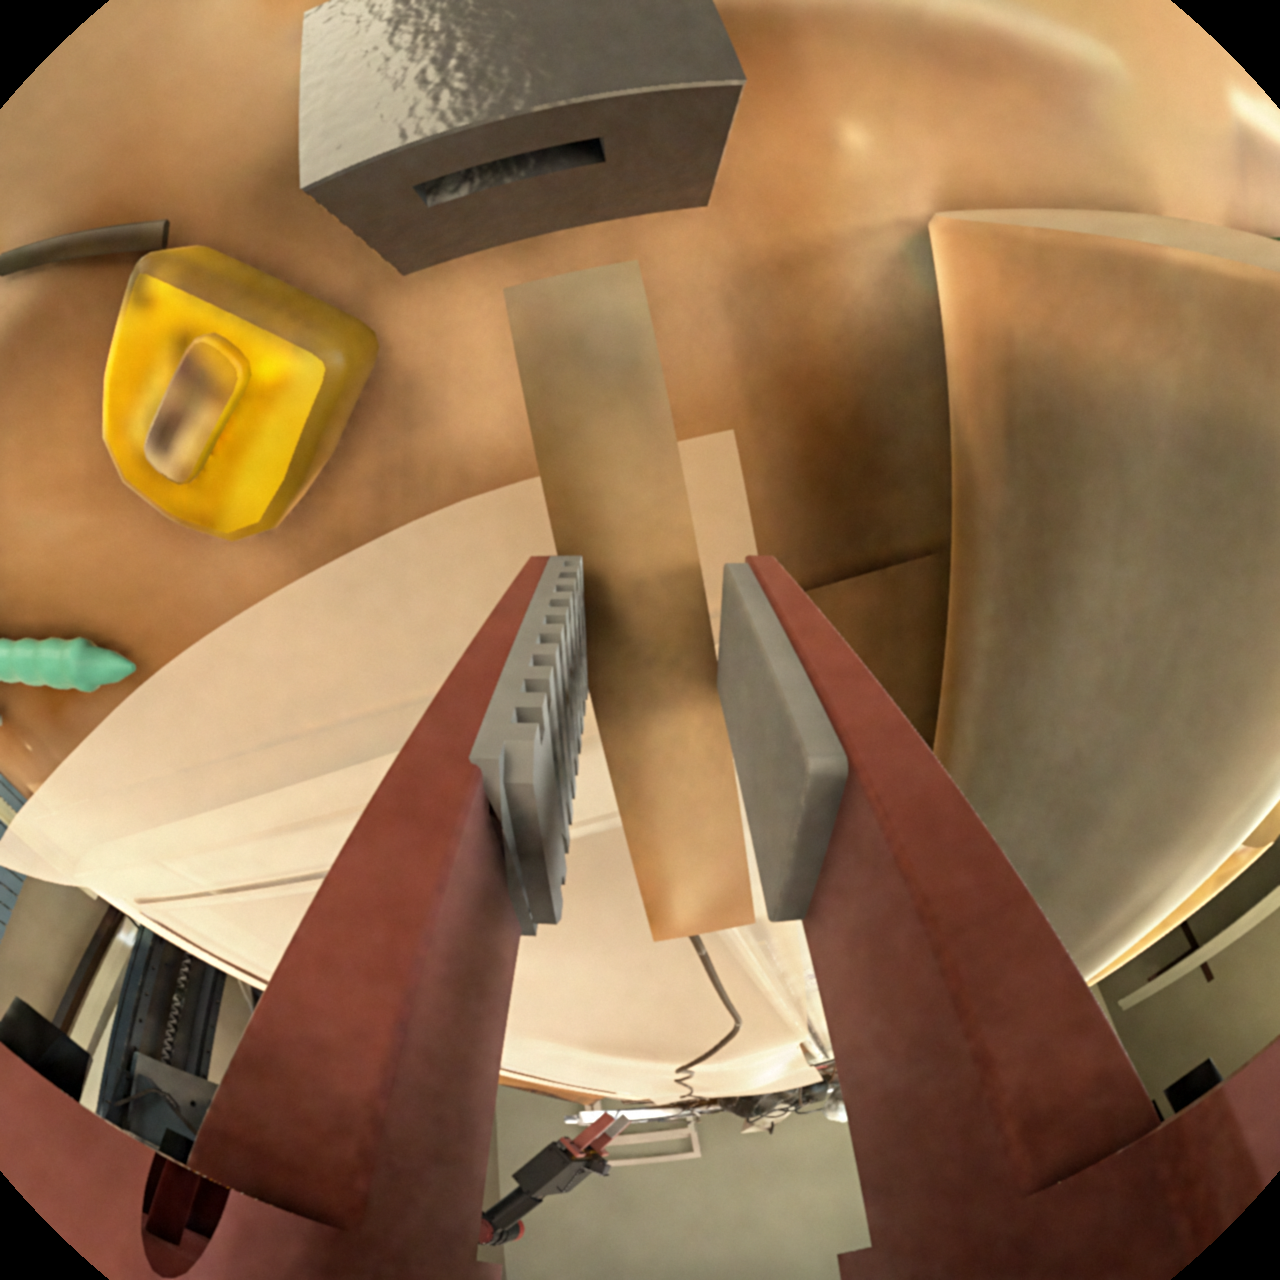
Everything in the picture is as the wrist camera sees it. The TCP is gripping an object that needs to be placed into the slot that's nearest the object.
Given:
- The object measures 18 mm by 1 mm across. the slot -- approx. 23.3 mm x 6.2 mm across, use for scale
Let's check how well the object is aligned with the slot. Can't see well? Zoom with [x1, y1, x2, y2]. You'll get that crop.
[230, 0, 970, 740]
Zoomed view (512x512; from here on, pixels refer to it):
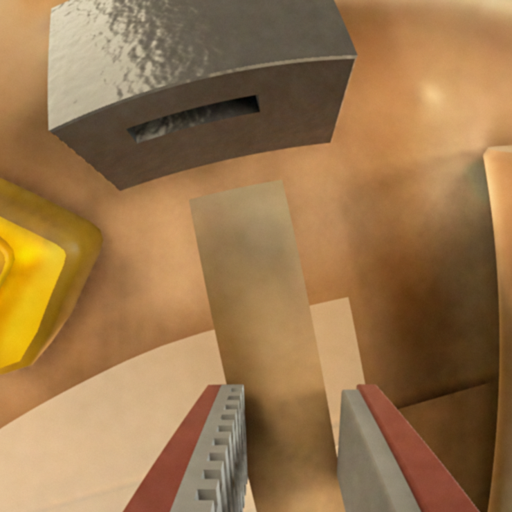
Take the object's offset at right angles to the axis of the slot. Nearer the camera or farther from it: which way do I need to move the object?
Nearer the camera.
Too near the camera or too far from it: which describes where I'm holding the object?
Too far from it.
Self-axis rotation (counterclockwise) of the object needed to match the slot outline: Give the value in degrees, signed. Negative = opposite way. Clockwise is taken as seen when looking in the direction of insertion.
0
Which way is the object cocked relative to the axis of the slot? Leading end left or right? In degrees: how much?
0°
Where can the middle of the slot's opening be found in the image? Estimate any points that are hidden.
[194, 117]
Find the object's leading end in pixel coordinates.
[235, 189]
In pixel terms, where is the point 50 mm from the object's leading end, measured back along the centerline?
[286, 440]
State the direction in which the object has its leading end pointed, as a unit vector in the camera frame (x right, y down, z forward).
[-0.20, -0.95, -0.25]
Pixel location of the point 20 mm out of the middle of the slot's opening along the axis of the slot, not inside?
[212, 211]
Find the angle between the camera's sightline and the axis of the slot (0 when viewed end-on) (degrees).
56°
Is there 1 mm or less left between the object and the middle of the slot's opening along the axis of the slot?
no
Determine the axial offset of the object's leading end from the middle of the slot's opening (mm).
12.8 mm
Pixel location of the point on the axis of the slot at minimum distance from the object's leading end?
[205, 175]
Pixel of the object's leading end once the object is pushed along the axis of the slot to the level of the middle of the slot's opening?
[223, 136]
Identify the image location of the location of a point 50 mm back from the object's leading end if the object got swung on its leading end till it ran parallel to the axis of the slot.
[288, 439]
